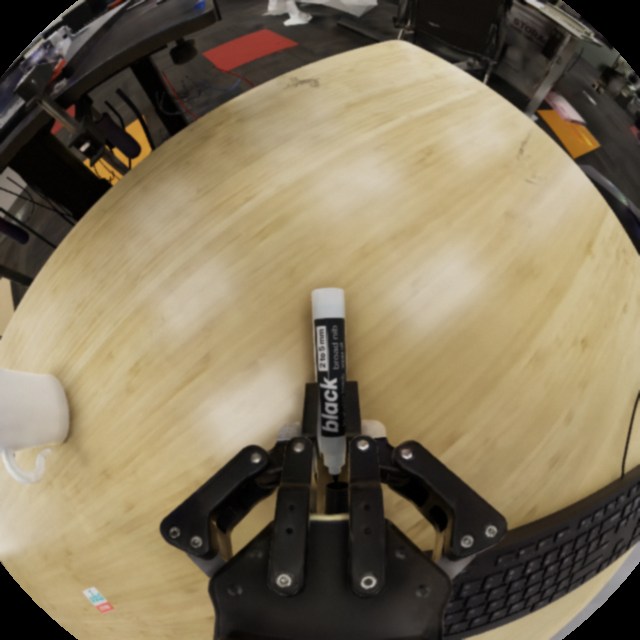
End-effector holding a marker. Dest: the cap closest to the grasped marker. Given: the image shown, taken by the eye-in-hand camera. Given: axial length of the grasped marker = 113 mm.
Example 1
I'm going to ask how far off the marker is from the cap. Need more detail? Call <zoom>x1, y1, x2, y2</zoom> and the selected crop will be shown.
<zoom>300, 410, 400, 510</zoom>
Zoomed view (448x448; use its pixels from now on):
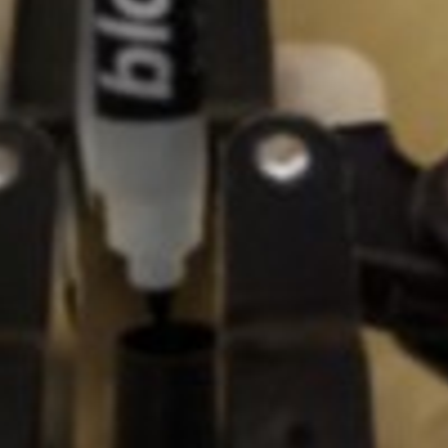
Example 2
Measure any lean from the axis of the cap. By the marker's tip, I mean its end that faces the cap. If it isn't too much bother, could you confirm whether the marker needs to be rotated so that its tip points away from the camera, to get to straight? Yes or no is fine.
No
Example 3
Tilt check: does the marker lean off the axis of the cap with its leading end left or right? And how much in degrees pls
0.5° right
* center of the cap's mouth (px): (170, 339)
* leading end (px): (158, 325)
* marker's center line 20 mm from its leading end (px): (154, 191)
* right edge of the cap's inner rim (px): (220, 337)
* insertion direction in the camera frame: [0.03, 0.98, -0.19]
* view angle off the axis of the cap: 66.5°
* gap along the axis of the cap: 1 mm
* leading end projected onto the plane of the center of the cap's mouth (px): (158, 335)
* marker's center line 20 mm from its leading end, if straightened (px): (155, 187)
